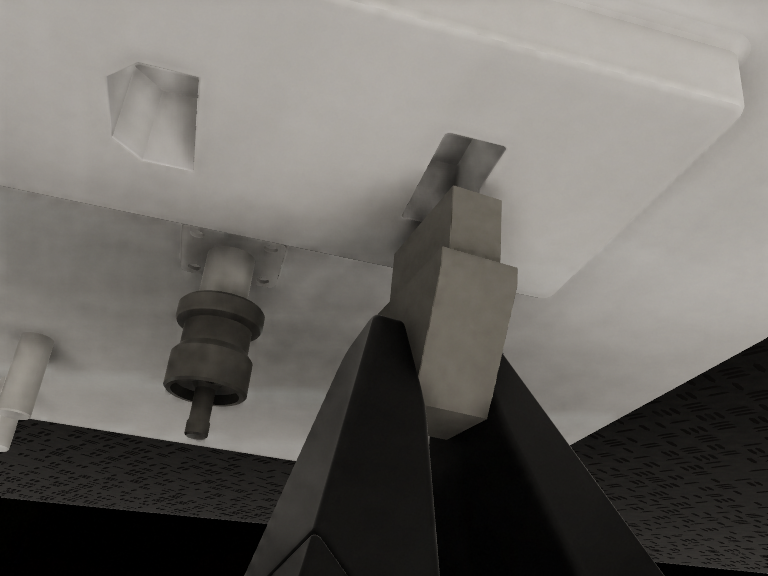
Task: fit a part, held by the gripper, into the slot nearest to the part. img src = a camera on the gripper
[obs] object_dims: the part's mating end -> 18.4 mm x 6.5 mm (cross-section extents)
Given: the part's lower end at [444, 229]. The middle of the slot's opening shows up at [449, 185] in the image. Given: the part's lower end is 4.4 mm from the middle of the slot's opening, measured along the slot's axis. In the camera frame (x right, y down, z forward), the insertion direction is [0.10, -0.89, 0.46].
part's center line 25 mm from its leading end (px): [432, 415]
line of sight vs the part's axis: 58 degrees
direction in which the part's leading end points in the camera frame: [0.09, -0.88, 0.46]
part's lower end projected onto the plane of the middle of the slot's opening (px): [446, 200]
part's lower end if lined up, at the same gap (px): [447, 214]
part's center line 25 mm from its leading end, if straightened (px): [431, 416]
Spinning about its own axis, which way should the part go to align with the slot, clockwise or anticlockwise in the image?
It should go anticlockwise.
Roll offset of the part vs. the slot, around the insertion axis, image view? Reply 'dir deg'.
cw 7
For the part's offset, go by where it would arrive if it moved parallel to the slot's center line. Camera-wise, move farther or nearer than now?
Nearer
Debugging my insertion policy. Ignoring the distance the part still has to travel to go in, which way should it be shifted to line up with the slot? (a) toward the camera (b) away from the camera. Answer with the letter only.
a
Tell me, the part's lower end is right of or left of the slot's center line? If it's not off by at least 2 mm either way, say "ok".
ok
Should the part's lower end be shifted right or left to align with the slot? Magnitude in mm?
right, 0.3 mm
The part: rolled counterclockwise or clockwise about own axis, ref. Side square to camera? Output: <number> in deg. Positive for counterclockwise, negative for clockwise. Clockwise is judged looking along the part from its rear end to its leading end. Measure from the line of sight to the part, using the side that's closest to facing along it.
-24
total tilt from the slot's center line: 1 degree
